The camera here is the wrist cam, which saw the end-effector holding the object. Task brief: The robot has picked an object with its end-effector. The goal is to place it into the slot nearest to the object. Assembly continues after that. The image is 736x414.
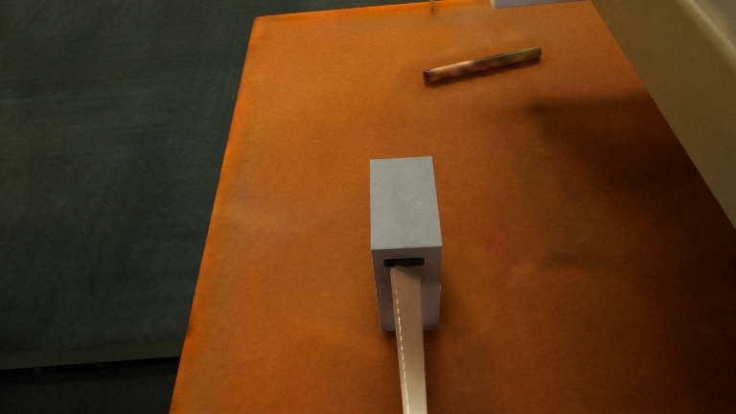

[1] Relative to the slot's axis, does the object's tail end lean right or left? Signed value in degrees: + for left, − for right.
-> -1
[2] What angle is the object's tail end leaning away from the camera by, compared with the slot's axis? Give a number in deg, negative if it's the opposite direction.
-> -12
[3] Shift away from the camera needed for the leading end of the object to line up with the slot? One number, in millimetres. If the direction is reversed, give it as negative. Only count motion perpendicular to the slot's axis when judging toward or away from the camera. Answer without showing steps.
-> -0.3
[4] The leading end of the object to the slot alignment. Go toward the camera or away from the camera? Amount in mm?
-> Toward, 0.3 mm
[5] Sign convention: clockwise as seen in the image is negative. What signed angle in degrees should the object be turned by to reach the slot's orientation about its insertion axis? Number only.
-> 28
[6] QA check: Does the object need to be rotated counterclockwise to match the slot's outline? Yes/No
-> Yes
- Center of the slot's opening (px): (404, 262)
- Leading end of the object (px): (404, 269)
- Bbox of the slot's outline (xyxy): [386, 258, 421, 266]
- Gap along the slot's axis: 3.2 mm
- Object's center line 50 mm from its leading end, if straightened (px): (412, 398)
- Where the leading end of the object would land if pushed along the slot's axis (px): (404, 262)
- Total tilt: 12°
